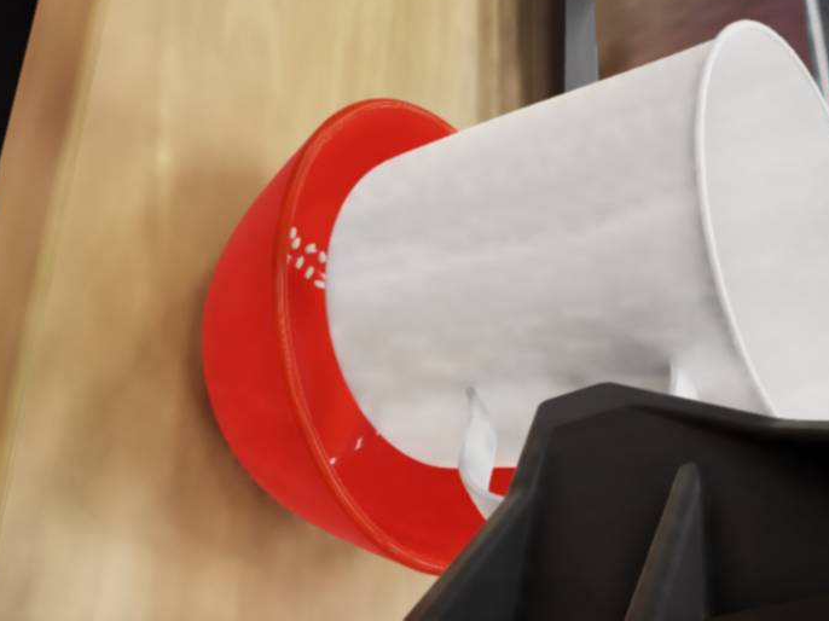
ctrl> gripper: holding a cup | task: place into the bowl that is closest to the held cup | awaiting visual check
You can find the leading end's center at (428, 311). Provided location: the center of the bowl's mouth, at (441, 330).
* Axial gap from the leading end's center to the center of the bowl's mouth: 7.9 mm
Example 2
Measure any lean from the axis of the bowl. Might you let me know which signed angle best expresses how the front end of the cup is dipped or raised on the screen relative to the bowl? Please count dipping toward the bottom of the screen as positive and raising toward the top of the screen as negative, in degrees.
-1.8°
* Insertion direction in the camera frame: [-0.77, 0.22, 0.60]
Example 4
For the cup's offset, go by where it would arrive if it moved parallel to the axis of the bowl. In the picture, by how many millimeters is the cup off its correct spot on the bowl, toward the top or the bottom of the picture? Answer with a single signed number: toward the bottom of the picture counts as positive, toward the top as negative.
-4.9 mm
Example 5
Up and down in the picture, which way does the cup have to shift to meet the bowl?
Down
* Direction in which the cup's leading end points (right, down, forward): [-0.73, 0.18, 0.66]
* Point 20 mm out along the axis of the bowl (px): (514, 314)
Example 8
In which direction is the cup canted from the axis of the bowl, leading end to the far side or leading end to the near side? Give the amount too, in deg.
4.4° to the far side
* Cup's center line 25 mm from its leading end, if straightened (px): (527, 287)
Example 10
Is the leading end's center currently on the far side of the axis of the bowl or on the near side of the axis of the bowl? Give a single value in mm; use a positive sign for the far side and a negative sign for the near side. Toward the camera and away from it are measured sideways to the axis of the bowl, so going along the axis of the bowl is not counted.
-15.2
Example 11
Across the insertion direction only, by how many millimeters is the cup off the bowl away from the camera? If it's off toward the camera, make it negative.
-15.2 mm
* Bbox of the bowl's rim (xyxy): [285, 114, 554, 563]
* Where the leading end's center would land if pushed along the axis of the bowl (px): (399, 317)
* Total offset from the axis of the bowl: 15.9 mm
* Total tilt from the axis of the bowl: 4.7°
